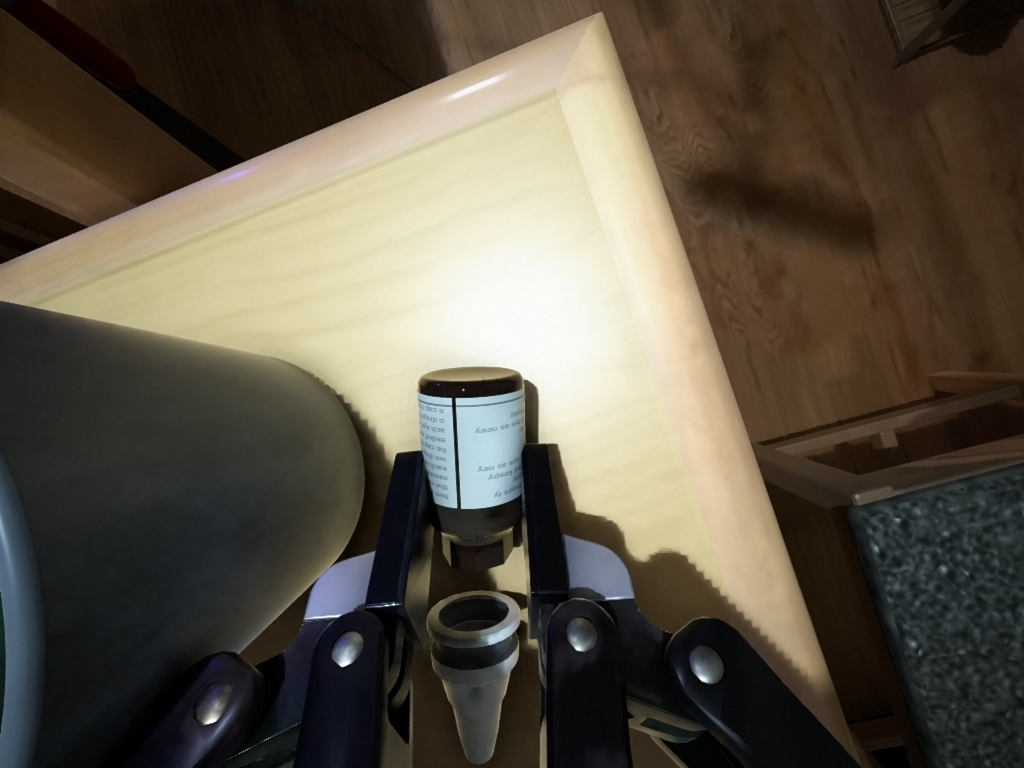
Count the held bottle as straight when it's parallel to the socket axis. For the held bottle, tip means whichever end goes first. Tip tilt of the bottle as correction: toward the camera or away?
As correction, the tip should be tilted 11.1° toward the camera.
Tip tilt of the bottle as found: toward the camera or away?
As found, the tip is tilted 11.1° away from the camera.
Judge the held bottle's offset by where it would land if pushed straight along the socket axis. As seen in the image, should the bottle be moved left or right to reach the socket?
Left
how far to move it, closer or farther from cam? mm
farther, 3 mm
